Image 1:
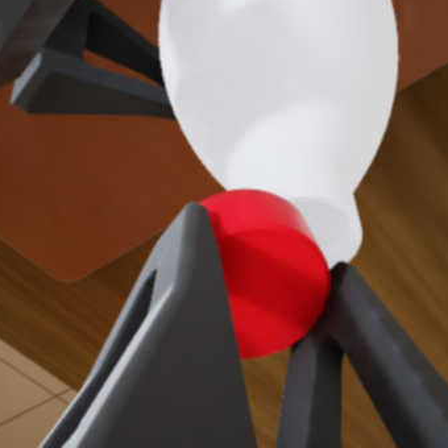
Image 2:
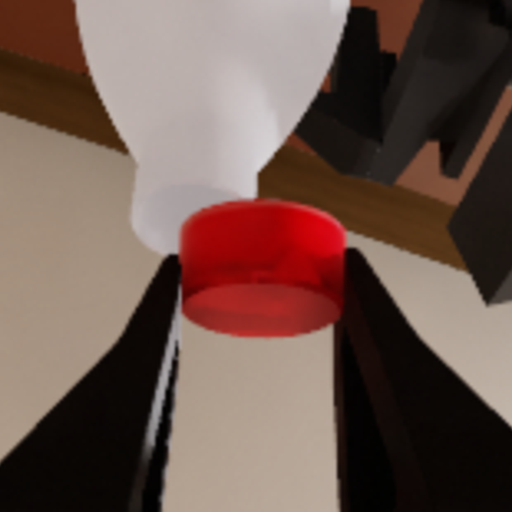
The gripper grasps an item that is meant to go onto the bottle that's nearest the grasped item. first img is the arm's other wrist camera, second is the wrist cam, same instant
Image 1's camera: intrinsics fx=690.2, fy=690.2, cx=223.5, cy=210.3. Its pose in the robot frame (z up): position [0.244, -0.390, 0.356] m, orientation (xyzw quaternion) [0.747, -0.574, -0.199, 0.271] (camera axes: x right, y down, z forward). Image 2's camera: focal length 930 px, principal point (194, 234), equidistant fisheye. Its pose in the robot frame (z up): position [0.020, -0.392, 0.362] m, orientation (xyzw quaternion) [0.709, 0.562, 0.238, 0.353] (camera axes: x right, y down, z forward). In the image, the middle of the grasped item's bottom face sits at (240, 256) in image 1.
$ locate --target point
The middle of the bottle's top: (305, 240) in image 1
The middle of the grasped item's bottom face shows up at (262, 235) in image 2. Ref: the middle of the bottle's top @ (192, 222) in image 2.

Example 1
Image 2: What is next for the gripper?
Swing the item's rear end 15° closer to the camera, pivoting on its leading end. Move the item 13.5 mm left and 5.6 mm farther from the camera. Then guide it straight on.
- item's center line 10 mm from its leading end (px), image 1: (248, 281)
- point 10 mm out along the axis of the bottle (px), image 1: (310, 272)
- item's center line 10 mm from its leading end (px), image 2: (261, 285)
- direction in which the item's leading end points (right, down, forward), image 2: [0.05, -0.91, 0.42]
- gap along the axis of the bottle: 7.1 mm
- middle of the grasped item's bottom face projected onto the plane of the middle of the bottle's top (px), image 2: (263, 207)
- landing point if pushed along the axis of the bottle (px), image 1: (239, 233)
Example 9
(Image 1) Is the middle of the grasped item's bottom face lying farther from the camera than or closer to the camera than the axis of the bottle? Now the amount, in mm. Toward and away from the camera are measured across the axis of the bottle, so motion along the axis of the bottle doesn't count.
3.7 mm closer
